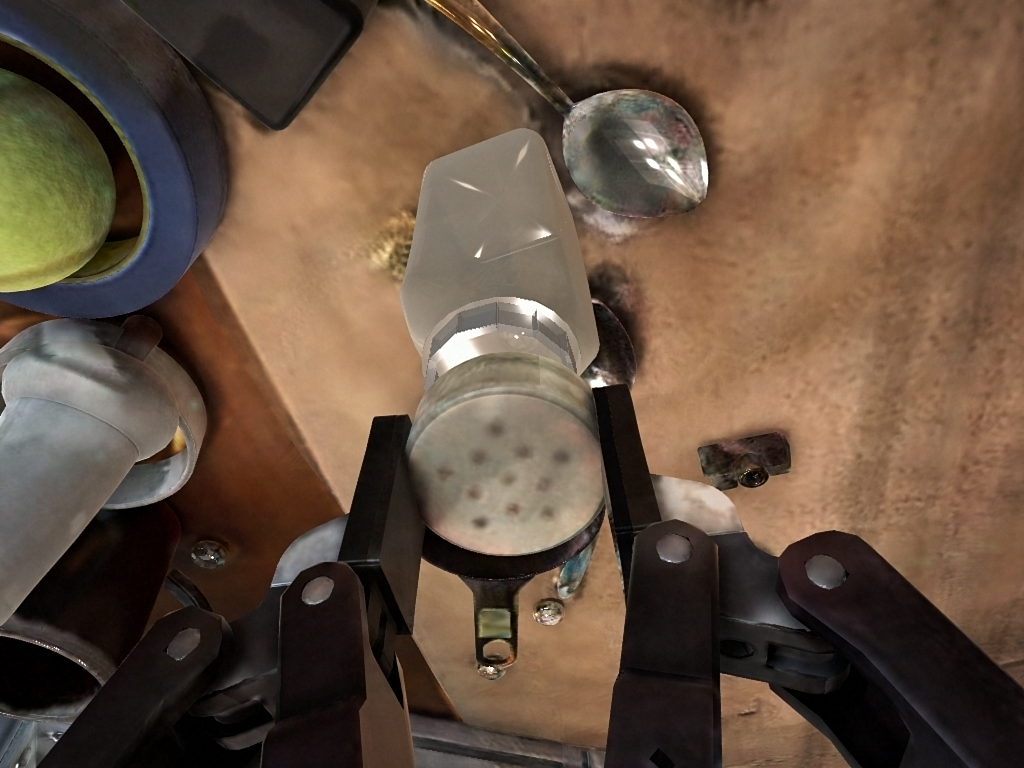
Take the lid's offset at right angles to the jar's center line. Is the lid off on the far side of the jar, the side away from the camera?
Yes
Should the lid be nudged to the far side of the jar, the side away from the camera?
No
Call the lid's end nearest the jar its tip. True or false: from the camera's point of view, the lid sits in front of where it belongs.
False
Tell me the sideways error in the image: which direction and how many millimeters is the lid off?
Right, 2.0 mm
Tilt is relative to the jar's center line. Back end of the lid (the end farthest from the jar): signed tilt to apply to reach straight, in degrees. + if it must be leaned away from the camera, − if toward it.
9°
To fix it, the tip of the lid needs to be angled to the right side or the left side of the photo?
It needs to be angled to the left side.
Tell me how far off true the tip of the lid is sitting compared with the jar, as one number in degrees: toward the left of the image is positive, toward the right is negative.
-2°
